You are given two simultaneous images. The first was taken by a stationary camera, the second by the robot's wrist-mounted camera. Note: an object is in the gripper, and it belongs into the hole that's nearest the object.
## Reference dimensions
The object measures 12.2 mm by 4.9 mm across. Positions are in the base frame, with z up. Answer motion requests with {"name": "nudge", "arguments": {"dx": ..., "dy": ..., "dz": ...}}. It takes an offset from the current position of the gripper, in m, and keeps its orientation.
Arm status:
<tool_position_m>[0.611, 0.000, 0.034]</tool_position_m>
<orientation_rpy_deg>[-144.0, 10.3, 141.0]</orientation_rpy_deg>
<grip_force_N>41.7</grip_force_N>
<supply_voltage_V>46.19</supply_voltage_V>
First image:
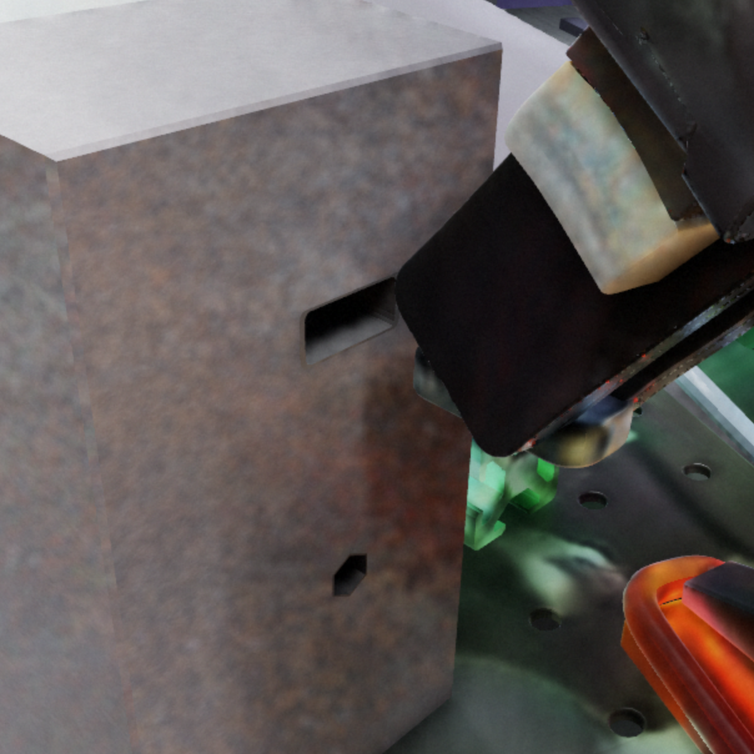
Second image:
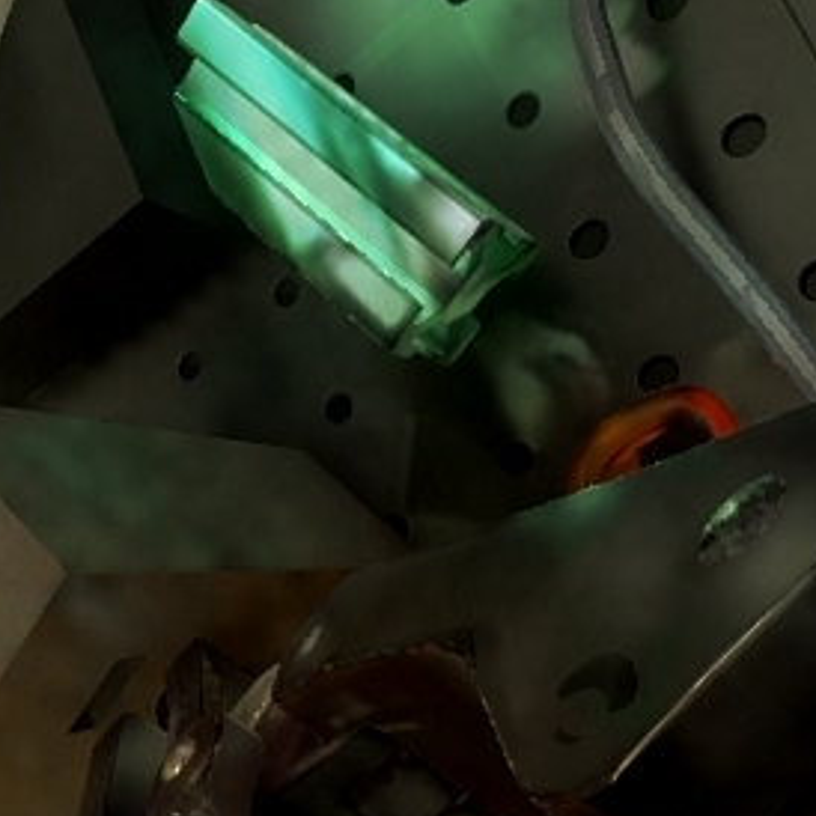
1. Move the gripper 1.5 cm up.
{"name": "nudge", "arguments": {"dx": 0.000, "dy": 0.000, "dz": 0.015}}
